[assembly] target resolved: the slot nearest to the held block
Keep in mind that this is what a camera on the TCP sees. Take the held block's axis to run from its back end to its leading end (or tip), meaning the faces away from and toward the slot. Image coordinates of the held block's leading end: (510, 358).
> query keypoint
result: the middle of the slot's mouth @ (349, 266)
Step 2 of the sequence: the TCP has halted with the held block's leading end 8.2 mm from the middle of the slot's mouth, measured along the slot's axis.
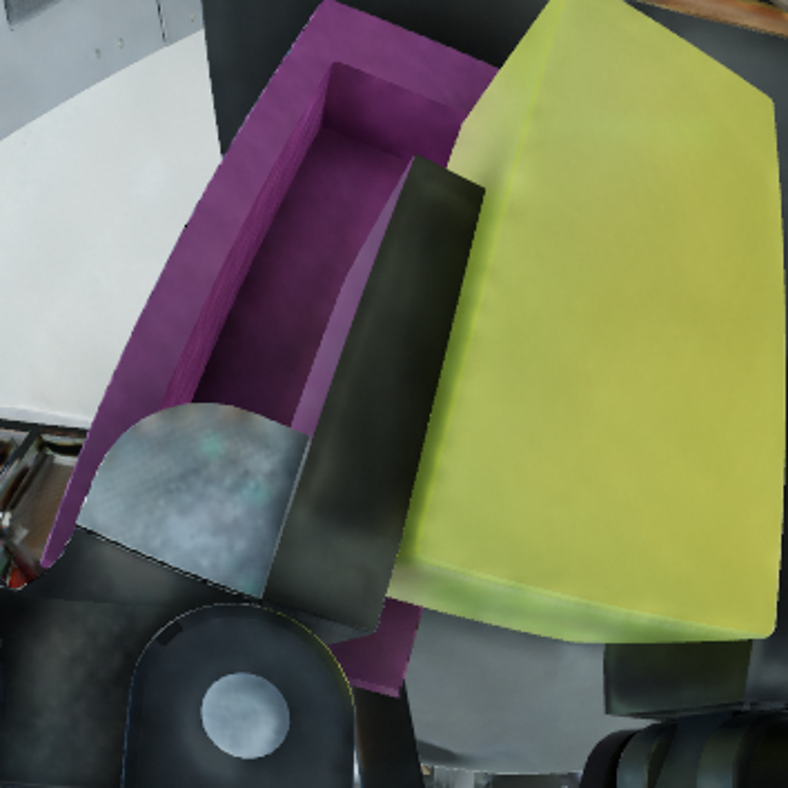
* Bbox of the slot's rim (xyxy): [144, 59, 514, 537]
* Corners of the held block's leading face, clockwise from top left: (461, 123), (637, 215), (575, 643), (314, 574)
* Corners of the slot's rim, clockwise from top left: (333, 59), (514, 134), (386, 537), (144, 444)
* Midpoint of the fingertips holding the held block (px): (569, 306)
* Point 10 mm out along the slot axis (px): (360, 231)
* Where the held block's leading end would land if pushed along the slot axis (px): (489, 376)

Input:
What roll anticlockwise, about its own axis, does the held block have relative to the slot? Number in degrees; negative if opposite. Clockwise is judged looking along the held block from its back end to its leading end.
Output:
1

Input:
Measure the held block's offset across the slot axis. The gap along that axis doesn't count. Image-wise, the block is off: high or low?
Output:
Low

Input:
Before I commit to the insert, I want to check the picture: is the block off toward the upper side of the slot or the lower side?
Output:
It's off toward the lower side in the picture.

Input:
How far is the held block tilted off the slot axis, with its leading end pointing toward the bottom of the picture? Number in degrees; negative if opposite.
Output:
4

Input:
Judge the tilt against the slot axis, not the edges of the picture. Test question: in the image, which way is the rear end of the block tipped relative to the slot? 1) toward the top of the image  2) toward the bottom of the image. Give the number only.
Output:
1

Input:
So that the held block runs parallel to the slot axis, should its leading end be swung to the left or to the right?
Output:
Right
